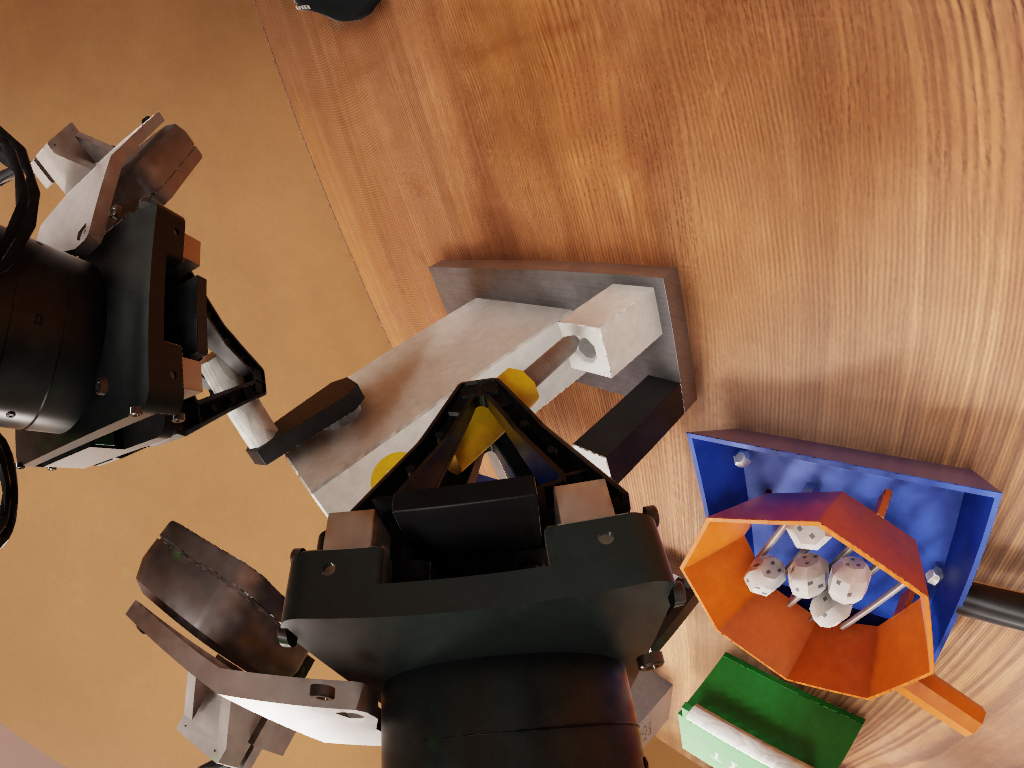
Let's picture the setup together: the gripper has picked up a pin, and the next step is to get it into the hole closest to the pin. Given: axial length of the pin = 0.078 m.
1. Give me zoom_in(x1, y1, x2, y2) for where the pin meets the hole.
zoom_in(510, 290, 620, 400)
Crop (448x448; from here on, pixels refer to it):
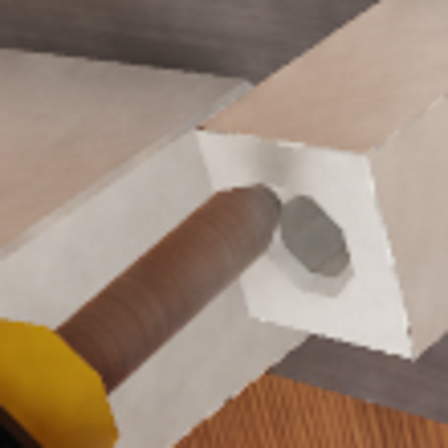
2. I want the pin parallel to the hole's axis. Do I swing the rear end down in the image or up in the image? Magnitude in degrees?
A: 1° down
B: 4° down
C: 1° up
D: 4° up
D
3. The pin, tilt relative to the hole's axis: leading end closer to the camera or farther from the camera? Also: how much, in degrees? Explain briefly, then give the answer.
Leading end at [266, 200]
30 mm back along its center line: [88, 356]
If it were straight, that would be at [61, 351]
The difference has a component of 16.8 px closer to the camera
At about 5.14 px/mm, that's 16.8 / 5.14 = 3.3 mm
Its rear end leans asin(3.3 / 30) = 6° that way, so its leading end points farther from the camera
=> farther, 6°
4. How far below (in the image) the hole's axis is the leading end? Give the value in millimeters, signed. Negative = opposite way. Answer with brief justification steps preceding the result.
Leading end at [266, 200], hole at [303, 242]
Gap along the axis ≈ 1.7 mm
Pushed straight in, it lands at [276, 192]
Its miss has a component of 56.3 px up in the image
Scale that way ≈ 9.64 px/mm
Offset = 56.3 / 9.64 = 5.8 mm
=> -5.8
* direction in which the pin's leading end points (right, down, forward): [0.63, -0.55, 0.55]
